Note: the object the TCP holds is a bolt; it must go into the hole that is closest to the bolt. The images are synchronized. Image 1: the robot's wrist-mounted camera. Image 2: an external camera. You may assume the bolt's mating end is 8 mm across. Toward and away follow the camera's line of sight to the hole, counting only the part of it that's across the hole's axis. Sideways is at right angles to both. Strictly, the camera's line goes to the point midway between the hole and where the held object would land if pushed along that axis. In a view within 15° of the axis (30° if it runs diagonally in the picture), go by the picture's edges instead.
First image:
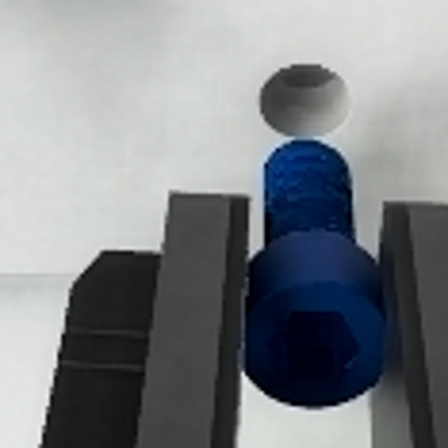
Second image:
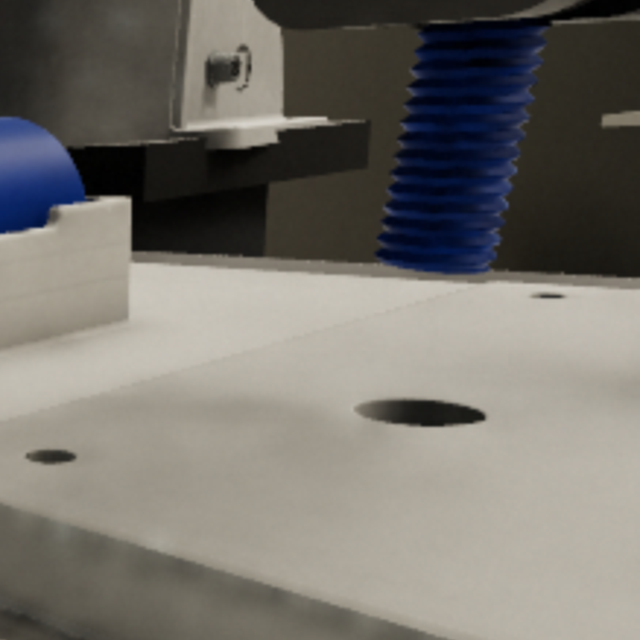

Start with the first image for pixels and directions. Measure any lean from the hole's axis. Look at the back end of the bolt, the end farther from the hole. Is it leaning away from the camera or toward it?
Toward it

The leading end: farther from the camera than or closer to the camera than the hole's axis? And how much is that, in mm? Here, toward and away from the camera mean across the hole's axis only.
0.0 mm

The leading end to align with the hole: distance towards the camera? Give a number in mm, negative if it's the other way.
0.0
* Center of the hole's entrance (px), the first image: (305, 103)
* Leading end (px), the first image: (306, 174)
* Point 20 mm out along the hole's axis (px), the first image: (308, 227)
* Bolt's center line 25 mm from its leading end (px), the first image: (313, 325)
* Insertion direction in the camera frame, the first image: [0.03, -0.51, 0.86]
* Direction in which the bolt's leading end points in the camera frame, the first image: [0.02, -0.41, 0.91]
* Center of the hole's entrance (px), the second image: (417, 411)
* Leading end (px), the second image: (431, 264)
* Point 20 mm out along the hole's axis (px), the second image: (440, 159)
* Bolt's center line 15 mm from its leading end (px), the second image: (475, 64)
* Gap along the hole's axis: 12.0 mm
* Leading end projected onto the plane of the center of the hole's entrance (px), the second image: (418, 411)
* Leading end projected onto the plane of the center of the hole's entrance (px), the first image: (304, 102)

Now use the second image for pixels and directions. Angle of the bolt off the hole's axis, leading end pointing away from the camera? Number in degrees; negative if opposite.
3

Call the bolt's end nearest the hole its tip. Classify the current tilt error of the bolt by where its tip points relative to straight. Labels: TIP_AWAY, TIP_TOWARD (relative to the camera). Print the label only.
TIP_AWAY
